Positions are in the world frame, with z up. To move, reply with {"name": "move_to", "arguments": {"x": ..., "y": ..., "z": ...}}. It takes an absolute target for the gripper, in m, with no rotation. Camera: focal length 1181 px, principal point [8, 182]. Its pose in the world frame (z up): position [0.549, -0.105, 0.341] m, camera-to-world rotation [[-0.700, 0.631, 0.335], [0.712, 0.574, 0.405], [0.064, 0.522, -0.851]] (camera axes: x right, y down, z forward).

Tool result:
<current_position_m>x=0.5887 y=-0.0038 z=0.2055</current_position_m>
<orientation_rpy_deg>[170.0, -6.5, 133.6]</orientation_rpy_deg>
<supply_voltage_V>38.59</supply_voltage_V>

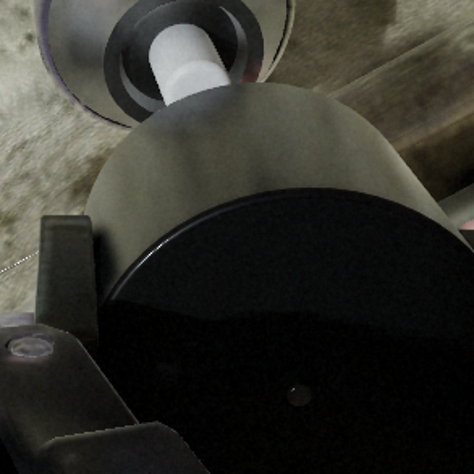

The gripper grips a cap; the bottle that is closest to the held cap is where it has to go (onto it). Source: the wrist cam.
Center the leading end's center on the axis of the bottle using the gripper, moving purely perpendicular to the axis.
{"name": "move_to", "arguments": {"x": 0.5837, "y": -0.0109, "z": 0.2055}}

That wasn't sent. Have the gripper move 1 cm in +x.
{"name": "move_to", "arguments": {"x": 0.5987, "y": -0.0038, "z": 0.2055}}
